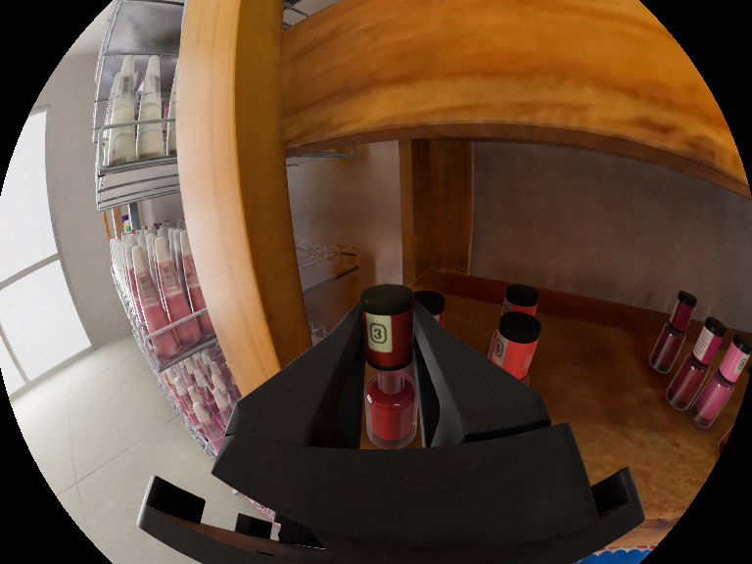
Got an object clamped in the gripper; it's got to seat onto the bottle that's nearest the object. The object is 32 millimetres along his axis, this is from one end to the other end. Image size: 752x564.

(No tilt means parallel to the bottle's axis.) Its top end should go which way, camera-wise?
Toward the camera.

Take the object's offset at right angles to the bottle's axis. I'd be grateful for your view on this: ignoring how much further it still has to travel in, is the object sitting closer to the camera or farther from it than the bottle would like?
closer

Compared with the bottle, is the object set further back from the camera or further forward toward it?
Further forward
